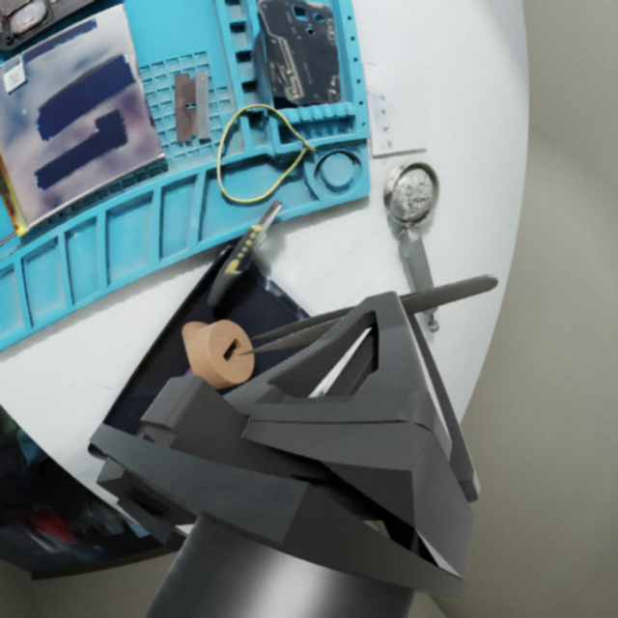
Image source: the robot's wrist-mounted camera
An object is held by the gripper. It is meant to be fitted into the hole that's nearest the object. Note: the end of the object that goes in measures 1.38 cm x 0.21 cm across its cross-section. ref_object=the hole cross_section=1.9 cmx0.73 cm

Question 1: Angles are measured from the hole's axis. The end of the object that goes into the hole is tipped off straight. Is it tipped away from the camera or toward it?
away

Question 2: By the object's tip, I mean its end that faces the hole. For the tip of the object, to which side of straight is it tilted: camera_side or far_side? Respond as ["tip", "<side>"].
["tip", "far_side"]

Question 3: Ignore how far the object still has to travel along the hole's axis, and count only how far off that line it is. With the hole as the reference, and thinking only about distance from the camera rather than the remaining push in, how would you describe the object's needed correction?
Further from the camera

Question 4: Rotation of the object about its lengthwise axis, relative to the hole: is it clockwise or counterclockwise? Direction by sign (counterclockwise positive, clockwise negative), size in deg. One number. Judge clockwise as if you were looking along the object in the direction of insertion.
3

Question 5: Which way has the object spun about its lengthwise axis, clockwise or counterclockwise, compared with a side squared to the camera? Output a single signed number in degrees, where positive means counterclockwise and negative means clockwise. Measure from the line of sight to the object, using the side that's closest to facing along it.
32

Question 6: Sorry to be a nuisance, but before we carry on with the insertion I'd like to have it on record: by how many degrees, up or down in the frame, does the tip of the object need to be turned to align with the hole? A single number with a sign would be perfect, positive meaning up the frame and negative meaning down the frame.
-4°
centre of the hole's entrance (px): [232, 351]
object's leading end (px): [243, 347]
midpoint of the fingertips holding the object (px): [389, 304]
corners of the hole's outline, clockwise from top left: [235, 337], [242, 346], [229, 365], [222, 356]
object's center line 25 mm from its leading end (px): [275, 339]
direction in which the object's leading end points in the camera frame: [-0.80, 0.24, 0.56]
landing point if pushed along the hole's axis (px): [228, 352]
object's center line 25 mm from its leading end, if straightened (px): [277, 335]
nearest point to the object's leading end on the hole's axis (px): [247, 345]
